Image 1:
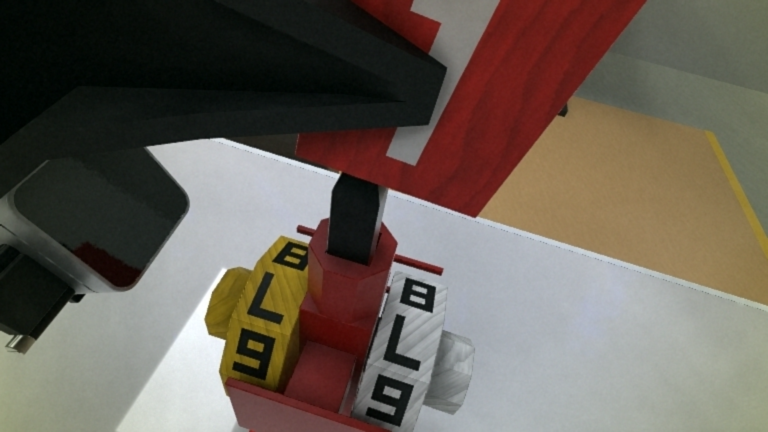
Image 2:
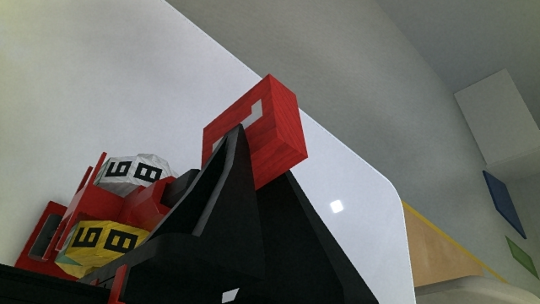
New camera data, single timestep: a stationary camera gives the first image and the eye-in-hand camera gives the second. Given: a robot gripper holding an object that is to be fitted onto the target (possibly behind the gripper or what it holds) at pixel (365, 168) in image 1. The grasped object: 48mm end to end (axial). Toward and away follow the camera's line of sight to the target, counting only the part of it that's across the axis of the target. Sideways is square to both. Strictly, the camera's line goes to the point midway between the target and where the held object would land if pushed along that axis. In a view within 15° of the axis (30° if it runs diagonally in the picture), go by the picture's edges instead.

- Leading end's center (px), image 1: [394, 158]
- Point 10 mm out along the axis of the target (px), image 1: [370, 133]
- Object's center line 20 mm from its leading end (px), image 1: [427, 84]
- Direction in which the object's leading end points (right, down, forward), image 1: [-0.29, 0.59, 0.76]
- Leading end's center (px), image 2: [216, 165]
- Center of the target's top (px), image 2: [204, 179]
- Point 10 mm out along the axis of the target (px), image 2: [215, 172]
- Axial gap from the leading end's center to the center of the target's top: 6.3 mm
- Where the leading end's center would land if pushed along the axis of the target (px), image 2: [209, 170]
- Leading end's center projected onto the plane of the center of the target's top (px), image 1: [390, 179]
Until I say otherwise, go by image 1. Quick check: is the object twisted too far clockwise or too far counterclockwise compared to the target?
counterclockwise
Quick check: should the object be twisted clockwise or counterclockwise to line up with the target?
clockwise
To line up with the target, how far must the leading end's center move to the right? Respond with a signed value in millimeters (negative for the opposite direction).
-6.3
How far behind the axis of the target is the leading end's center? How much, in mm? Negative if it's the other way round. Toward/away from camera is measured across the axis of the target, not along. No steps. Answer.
-2.4
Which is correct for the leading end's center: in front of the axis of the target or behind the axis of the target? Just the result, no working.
In front
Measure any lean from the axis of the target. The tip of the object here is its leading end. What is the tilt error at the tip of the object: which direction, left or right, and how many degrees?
Left, 9°
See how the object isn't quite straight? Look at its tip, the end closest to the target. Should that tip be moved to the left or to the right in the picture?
Right
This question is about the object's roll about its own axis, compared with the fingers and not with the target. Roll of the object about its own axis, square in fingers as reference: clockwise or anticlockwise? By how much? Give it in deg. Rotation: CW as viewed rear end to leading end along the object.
Anticlockwise, 2 degrees
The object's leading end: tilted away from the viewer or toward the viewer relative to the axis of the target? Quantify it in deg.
Away, 4 degrees
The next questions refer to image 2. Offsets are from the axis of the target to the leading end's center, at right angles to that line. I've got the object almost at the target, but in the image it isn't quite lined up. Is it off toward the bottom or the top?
top
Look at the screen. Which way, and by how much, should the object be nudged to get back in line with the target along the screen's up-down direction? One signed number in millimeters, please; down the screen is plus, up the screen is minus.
+2.7 mm
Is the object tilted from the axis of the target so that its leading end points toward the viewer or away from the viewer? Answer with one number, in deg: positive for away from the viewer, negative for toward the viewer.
-9
